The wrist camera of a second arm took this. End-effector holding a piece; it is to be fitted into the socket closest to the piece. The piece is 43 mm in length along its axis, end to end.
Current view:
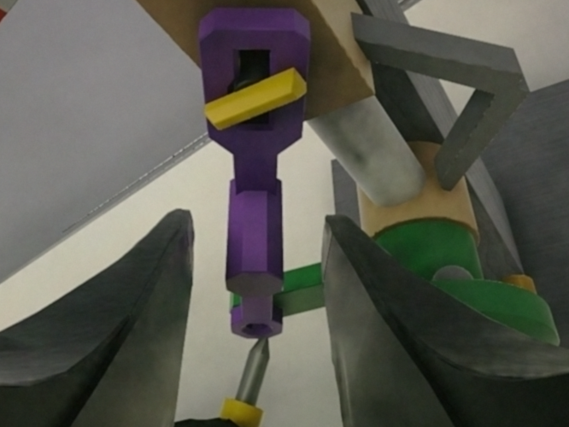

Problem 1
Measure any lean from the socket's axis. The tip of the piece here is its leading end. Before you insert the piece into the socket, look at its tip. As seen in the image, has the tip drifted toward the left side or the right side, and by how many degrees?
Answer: The right side, 17 degrees
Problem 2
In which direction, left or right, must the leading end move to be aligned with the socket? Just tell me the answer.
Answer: Left
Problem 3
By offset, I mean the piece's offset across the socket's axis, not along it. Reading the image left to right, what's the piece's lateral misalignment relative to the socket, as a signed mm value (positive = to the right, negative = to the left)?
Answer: +2.8 mm
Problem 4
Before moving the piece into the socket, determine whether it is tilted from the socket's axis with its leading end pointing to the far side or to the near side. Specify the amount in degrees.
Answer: 12° to the near side
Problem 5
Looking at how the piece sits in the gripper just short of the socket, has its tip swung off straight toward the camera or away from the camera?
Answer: Its tip has swung 12° toward the camera.
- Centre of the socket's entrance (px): (256, 329)
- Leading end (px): (264, 336)
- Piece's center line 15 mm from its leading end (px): (251, 381)
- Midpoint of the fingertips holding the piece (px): (224, 411)
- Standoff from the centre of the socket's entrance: 2.3 mm
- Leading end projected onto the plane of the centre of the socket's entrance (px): (264, 330)
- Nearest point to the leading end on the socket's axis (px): (256, 335)
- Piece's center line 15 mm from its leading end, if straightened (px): (265, 382)
